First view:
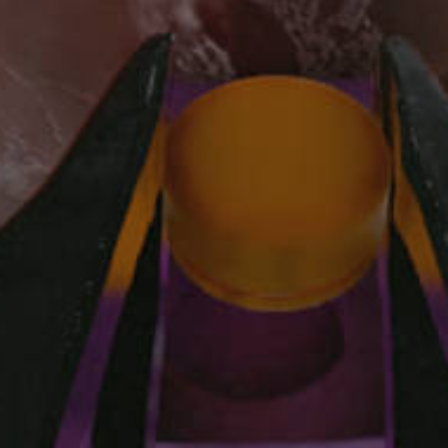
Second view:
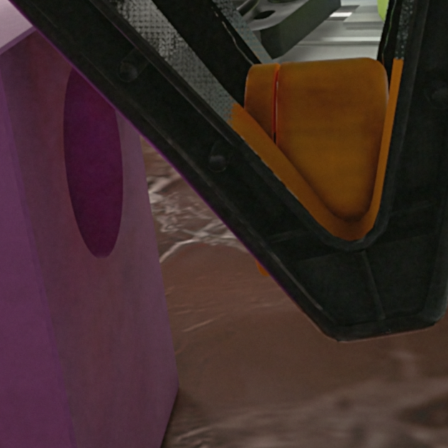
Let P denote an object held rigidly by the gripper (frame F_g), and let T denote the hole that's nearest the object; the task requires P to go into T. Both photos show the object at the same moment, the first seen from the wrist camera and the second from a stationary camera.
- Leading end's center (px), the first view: [274, 223]
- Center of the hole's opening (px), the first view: [252, 317]
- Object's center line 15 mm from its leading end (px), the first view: [276, 158]
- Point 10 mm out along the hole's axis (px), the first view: [251, 290]
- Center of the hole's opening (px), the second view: [96, 157]
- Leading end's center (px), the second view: [258, 170]
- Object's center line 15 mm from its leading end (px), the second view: [368, 164]
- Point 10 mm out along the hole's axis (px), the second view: [159, 151]
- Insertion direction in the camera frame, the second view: [-0.94, 0.07, 0.34]
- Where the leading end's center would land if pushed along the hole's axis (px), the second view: [94, 184]
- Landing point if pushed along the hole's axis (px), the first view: [272, 300]
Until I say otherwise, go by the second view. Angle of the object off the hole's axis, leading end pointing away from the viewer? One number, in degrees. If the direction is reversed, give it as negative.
0
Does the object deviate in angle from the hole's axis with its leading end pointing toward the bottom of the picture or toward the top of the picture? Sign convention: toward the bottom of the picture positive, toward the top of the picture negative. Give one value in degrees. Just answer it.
-1
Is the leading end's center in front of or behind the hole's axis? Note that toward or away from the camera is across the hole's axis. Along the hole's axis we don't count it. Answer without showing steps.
In front
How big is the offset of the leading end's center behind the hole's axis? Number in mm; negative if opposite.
-2.3
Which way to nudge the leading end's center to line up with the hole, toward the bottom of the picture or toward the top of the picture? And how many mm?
Up, 4.1 mm
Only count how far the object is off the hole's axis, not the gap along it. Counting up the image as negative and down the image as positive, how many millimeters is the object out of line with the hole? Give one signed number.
+4.1 mm
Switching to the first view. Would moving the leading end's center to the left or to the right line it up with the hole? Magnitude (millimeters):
Left, 3.3 mm
